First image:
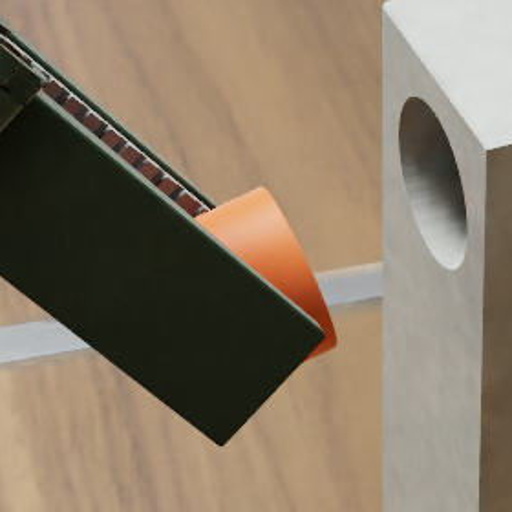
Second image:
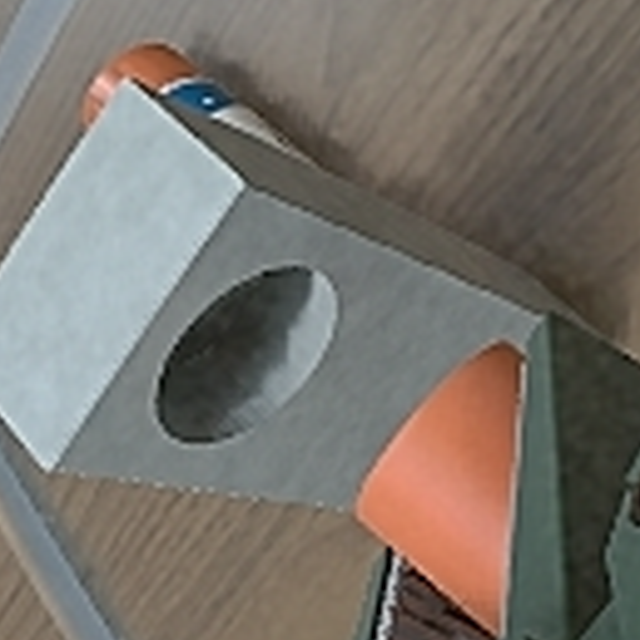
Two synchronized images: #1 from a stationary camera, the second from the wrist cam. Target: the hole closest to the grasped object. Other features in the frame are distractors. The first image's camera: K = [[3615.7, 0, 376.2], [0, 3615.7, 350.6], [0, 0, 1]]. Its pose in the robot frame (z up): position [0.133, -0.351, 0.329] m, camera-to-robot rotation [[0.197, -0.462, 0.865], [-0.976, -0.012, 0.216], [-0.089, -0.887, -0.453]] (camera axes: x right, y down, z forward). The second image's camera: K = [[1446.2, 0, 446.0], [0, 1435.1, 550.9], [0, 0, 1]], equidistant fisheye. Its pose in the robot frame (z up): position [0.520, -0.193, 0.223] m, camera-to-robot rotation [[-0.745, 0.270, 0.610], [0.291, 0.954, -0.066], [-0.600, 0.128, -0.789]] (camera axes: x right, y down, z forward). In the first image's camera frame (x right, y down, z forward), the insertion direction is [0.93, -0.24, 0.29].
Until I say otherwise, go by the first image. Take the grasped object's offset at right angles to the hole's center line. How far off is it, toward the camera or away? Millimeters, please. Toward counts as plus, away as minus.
+5.6 mm
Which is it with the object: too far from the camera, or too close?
Too close to the camera, 5.6 mm.
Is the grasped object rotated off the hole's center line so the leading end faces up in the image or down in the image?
up
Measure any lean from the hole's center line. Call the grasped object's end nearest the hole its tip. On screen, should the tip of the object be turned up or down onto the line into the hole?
down
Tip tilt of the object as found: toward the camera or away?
As found, the tip is tilted 9.4° toward the camera.
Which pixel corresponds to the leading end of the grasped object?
(299, 266)
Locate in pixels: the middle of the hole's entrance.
(432, 183)
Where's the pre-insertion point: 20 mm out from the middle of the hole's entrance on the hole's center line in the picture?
(314, 212)
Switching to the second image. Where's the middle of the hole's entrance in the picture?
(248, 357)
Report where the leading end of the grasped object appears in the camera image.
(434, 430)
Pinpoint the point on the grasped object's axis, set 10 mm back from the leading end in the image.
(498, 484)
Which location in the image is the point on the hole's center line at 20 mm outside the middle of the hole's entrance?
(346, 456)
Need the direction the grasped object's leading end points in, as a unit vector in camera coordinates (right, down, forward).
[-0.75, -0.65, 0.16]
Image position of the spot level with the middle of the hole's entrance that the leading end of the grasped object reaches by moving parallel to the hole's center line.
(300, 303)
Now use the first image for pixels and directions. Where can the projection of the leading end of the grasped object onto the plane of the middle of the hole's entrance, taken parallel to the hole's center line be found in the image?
(455, 227)
